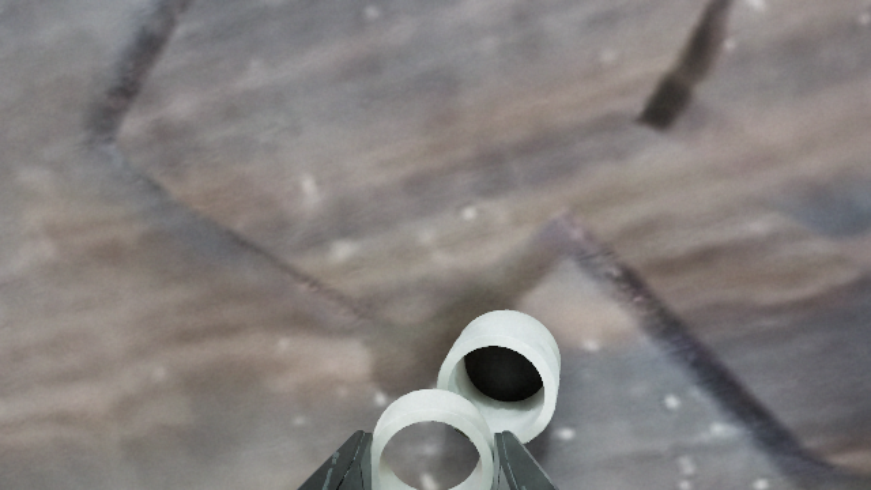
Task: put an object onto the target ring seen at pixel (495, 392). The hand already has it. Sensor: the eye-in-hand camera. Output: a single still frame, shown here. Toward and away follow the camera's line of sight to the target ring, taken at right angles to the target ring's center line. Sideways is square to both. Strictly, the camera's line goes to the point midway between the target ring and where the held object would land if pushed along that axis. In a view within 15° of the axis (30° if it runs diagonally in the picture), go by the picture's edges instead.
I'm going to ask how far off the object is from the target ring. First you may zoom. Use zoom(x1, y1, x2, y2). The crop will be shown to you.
zoom(250, 50, 690, 490)
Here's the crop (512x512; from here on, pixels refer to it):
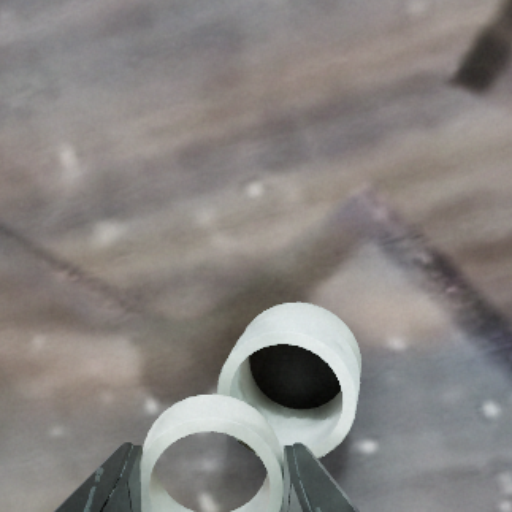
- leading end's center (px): (212, 460)
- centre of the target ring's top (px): (285, 398)
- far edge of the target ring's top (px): (260, 458)
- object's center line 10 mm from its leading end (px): (209, 488)
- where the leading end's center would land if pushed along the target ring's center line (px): (216, 452)
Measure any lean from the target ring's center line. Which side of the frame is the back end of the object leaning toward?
Right
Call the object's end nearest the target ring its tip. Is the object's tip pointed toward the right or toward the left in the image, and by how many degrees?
Toward the left, 8°
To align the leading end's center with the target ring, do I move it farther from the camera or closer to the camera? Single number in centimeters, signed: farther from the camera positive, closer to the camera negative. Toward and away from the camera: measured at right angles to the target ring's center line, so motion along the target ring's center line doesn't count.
-1.27
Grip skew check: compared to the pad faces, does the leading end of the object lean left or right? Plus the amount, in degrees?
0 deg
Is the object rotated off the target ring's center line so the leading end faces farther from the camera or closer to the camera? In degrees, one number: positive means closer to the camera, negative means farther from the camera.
-6
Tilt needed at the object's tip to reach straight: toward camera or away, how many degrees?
Toward, 6°
